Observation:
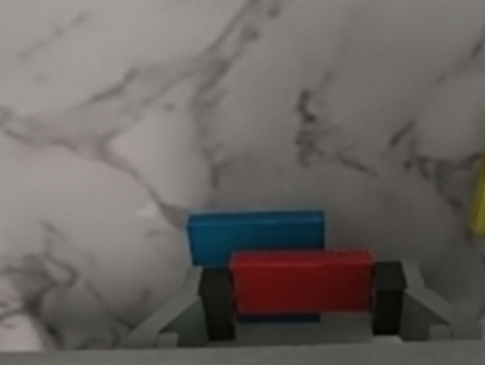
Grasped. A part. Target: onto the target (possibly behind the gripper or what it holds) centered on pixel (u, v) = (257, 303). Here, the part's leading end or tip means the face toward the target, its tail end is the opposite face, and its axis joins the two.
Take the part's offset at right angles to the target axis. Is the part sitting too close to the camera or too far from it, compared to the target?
Too close

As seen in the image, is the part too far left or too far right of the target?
Too far right

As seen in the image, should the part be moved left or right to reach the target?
Left

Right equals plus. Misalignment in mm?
14.5 mm
